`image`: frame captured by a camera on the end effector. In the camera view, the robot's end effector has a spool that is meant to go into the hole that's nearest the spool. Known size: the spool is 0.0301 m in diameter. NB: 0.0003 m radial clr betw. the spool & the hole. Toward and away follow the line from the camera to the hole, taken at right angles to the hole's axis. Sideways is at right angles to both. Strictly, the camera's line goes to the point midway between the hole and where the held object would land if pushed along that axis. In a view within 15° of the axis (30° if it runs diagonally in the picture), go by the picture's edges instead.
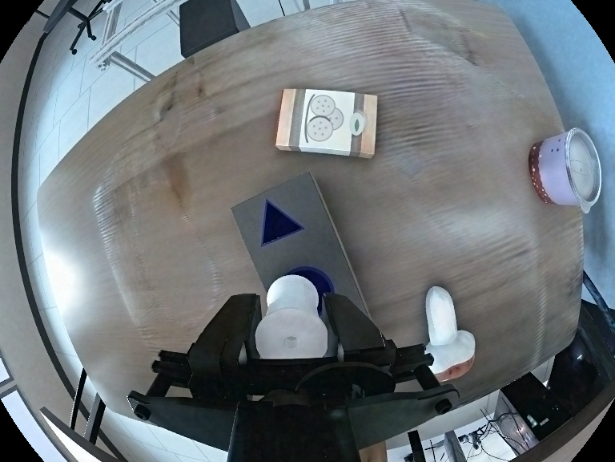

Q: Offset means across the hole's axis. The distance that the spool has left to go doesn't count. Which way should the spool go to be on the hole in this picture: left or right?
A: right

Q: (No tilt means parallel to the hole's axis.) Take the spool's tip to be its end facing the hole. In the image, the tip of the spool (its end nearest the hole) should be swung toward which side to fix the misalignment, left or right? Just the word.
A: right
